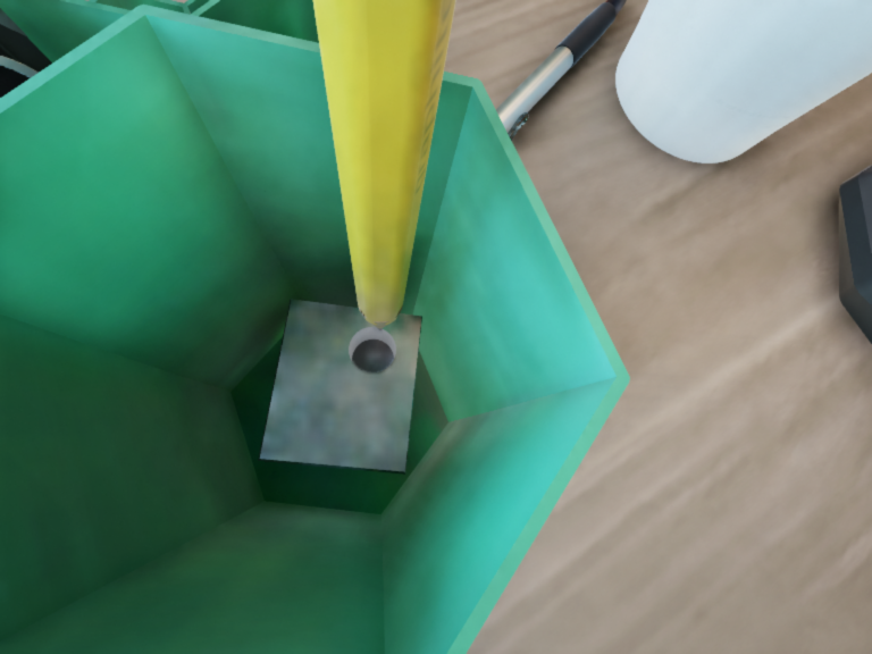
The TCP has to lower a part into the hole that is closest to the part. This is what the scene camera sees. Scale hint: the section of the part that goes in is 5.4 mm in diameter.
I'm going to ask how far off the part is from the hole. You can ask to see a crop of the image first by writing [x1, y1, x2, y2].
[330, 270, 450, 390]
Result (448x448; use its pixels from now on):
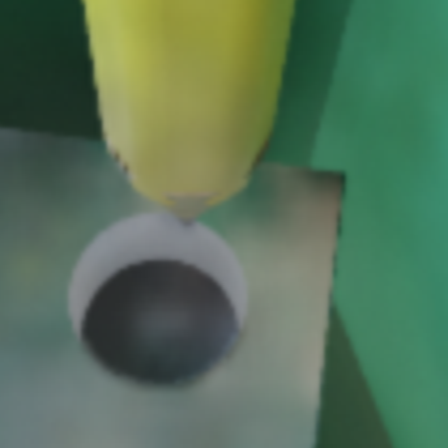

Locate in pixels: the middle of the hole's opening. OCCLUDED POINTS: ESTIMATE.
[158, 297]

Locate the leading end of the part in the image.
[187, 221]

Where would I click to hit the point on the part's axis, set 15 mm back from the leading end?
[188, 134]

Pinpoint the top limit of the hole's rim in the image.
[162, 212]

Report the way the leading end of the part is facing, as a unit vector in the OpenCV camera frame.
[-0.13, 0.27, 0.95]

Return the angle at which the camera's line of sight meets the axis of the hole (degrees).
12

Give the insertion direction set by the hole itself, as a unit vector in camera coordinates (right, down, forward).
[-0.14, 0.25, 0.96]

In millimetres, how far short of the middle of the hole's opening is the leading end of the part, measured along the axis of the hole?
Can't tell exactly when looking along the axis: about 0 to 10 mm. A side view would settle it.

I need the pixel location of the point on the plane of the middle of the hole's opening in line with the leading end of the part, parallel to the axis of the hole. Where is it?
[186, 230]

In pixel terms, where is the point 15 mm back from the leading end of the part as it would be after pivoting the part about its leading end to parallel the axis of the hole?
[189, 139]

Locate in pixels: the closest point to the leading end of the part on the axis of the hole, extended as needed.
[158, 290]

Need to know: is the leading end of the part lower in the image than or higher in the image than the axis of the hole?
Higher

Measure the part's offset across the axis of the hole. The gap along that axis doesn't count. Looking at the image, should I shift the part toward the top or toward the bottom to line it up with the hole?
Shift it toward the bottom of the image.

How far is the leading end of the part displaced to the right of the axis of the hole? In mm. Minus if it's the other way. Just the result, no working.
1

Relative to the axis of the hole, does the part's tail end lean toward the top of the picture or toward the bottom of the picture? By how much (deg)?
1° up

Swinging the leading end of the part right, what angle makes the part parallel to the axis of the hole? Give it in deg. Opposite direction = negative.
0
